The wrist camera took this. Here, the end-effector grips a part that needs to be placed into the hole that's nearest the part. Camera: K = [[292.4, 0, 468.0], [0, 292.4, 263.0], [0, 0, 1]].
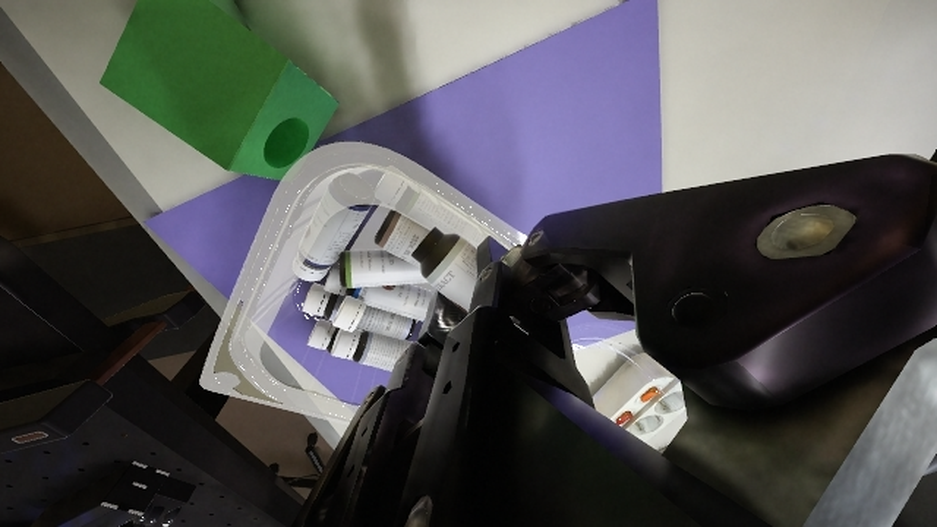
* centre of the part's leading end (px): [422, 241]
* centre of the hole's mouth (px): [287, 143]
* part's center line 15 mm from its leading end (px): [450, 263]
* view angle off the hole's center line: 58 degrees
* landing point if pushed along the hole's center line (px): [268, 132]
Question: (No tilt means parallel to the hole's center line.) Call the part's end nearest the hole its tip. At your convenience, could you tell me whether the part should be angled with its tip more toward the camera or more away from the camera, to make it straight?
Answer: Away
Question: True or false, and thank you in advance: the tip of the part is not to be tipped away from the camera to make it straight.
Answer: False
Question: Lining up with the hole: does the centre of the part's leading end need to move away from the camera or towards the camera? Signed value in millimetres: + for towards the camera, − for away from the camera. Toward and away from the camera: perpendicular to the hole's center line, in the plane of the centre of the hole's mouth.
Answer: -13.6
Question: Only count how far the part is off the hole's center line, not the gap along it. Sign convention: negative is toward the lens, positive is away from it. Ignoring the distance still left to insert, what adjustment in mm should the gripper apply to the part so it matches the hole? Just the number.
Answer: 13.6
